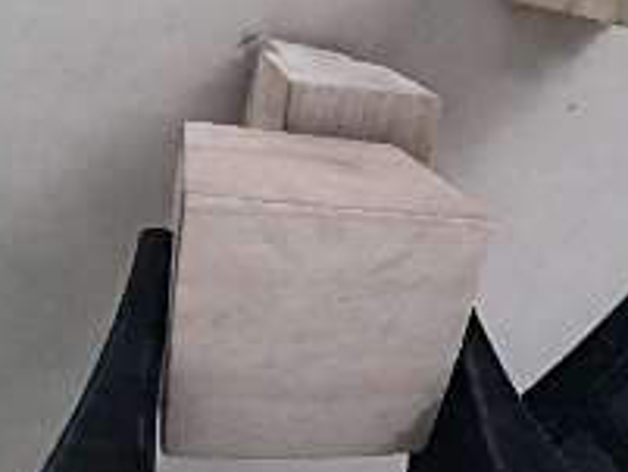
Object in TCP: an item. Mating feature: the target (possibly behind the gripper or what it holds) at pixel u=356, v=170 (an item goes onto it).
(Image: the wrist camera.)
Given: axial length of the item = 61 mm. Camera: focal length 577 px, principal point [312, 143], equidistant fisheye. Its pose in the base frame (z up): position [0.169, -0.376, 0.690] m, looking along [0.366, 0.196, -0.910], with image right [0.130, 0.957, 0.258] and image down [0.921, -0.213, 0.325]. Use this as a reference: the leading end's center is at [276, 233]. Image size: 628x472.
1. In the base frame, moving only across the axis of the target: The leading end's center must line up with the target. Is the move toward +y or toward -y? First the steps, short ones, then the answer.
Move to the right ≈ 26.3 mm, along [0.13, 0.99, 0.00]
Move toward the bottom of the picture ≈ -14.3 mm, along [0.99, -0.13, 0.00]
y: 26.3 × 0.99 + -14.3 × -0.13 = 27.9 mm
=> +y

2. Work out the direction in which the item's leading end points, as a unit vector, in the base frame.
[0.10, 0.03, -0.99]

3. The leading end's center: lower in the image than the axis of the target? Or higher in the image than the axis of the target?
Lower

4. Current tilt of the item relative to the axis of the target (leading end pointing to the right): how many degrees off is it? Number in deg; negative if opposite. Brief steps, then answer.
Leading end at [276, 233]
50 mm back along its center line: [313, 324]
If it were straight, that would be at [323, 340]
The difference has a component of 10.3 px to the left
At about 4.61 px/mm, that's 10.3 / 4.61 = 2.2 mm
Its back end leans asin(2.2 / 50) = 3° that way, so its leading end points to the right
=> 3

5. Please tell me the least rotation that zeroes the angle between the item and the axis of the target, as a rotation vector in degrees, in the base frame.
[-2, 6, 0]

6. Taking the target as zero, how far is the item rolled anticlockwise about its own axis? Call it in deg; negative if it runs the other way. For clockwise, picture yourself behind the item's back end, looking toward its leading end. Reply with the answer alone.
-2

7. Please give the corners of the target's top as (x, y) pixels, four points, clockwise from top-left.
[290, 81], [445, 98], [410, 243], [266, 241]

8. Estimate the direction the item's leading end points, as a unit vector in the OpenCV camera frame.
[-0.21, -0.24, 0.95]

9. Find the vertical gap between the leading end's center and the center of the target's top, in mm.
6.8

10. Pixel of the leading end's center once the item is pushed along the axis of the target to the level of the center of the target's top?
[271, 223]

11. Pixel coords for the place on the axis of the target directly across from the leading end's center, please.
[364, 178]

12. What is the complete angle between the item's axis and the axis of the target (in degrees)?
6
